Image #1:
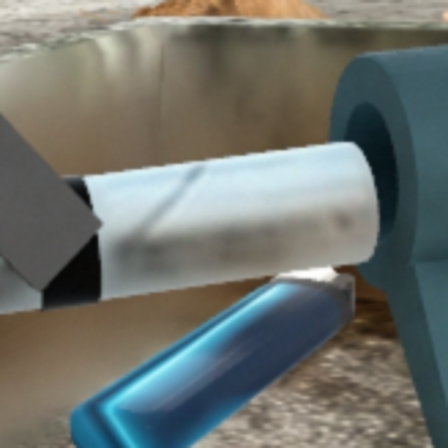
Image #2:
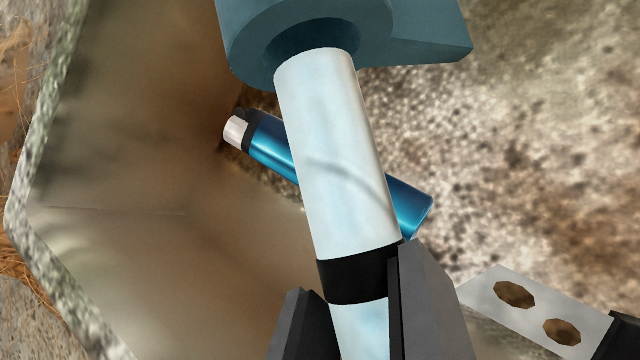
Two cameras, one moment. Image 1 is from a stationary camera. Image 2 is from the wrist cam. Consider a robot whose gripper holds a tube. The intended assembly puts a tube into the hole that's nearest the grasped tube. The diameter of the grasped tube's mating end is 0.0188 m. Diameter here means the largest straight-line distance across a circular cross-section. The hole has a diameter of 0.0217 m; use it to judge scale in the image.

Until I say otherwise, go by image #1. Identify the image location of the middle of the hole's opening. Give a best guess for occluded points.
[369, 173]
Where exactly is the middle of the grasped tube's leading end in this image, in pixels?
[356, 201]
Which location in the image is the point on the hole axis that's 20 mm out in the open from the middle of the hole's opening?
[241, 187]
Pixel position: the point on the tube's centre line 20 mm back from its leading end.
[231, 219]
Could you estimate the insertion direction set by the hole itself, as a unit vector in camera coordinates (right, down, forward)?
[0.99, -0.11, 0.11]
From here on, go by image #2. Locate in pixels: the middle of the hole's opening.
[312, 52]
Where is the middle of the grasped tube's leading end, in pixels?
[312, 70]
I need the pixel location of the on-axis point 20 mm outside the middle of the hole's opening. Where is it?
[335, 139]
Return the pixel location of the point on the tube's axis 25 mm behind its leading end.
[339, 172]
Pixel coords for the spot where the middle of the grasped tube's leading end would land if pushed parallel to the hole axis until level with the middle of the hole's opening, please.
[311, 66]
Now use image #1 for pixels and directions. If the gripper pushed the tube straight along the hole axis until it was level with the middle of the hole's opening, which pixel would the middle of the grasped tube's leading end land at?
[362, 201]
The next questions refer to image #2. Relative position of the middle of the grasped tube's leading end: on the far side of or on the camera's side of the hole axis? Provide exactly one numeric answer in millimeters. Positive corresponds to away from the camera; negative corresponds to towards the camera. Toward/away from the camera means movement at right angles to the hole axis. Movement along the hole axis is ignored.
5.8
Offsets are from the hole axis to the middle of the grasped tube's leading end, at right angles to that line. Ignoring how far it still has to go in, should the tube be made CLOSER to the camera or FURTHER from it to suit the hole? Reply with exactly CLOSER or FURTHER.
CLOSER
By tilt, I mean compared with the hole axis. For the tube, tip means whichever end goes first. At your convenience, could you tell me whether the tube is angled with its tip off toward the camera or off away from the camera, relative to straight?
Toward
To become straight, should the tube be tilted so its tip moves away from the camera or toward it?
It should be tilted so its tip moves away from the camera.
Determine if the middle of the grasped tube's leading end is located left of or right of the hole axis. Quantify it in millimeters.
1.0 mm left
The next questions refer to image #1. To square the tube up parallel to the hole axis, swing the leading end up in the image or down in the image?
Down
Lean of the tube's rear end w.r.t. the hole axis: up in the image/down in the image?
Down
